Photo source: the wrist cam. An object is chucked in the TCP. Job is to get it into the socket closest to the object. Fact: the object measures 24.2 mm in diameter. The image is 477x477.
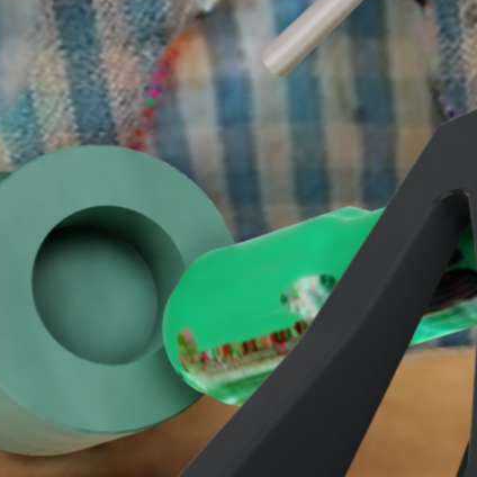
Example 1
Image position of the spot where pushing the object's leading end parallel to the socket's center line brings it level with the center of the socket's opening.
(198, 340)
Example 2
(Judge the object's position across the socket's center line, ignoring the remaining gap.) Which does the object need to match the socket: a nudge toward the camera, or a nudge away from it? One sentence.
It needs a nudge toward the camera.
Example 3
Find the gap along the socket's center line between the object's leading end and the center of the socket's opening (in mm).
3.8 mm
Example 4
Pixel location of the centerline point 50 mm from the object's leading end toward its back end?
(440, 258)
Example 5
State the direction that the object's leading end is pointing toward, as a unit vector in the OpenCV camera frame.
[-0.72, 0.31, 0.62]
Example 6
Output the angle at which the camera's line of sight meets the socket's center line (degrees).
24°
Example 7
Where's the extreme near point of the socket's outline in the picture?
(39, 317)
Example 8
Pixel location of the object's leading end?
(208, 336)
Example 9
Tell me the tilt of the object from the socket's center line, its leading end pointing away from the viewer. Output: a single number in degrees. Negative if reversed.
-12
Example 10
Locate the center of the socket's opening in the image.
(112, 283)
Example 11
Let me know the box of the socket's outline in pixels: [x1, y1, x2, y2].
[31, 205, 188, 364]
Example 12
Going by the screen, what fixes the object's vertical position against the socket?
Bring it higher
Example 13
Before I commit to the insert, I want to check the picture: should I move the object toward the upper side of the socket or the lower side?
Move it toward the upper side in the picture.
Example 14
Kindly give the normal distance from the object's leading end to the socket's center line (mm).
16.4 mm
